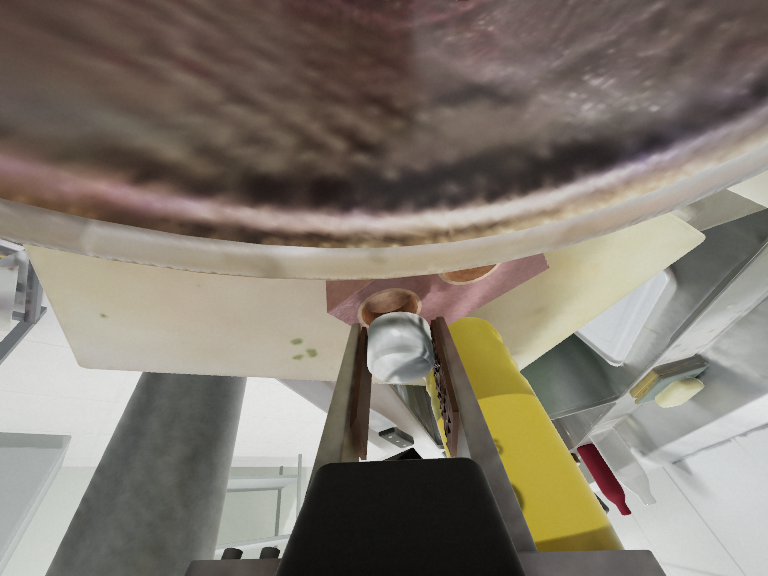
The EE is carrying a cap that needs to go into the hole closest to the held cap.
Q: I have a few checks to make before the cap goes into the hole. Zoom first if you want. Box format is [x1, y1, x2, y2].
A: [330, 230, 480, 380]
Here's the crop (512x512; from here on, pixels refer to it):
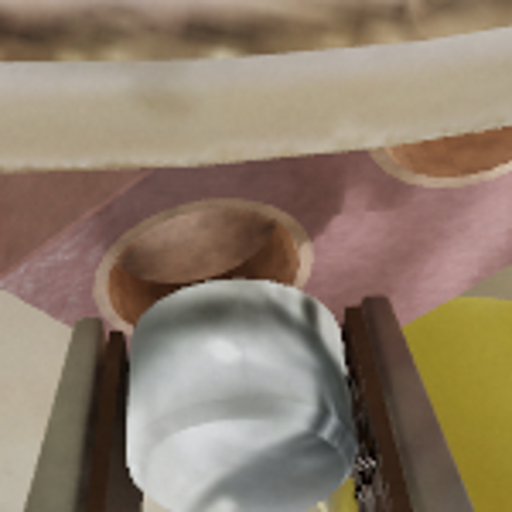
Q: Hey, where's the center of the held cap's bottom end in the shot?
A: (234, 346)
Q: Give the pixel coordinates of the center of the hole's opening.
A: (204, 277)
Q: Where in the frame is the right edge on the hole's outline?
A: (300, 253)
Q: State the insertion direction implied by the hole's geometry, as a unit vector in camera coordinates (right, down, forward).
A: [-0.17, -0.70, 0.69]
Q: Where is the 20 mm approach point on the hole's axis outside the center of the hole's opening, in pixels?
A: (231, 385)
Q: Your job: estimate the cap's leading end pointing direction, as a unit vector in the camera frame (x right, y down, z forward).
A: [-0.01, -0.71, 0.71]
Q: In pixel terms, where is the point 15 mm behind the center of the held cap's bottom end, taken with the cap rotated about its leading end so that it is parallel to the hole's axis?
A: (259, 439)
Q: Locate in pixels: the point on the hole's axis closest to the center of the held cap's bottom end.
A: (225, 361)
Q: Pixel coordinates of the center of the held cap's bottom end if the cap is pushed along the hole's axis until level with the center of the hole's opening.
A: (213, 263)
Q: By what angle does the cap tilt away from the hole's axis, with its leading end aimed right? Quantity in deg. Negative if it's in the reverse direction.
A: 9
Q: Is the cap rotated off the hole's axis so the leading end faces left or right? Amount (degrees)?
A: 9° right
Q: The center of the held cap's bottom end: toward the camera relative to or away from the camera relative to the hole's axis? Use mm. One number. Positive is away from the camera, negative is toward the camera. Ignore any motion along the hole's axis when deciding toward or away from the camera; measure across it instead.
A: -2.9
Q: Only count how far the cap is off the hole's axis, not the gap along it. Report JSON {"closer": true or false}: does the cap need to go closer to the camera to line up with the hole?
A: {"closer": false}
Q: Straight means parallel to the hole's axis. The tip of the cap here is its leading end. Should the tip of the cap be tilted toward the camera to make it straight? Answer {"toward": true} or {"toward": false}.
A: {"toward": true}
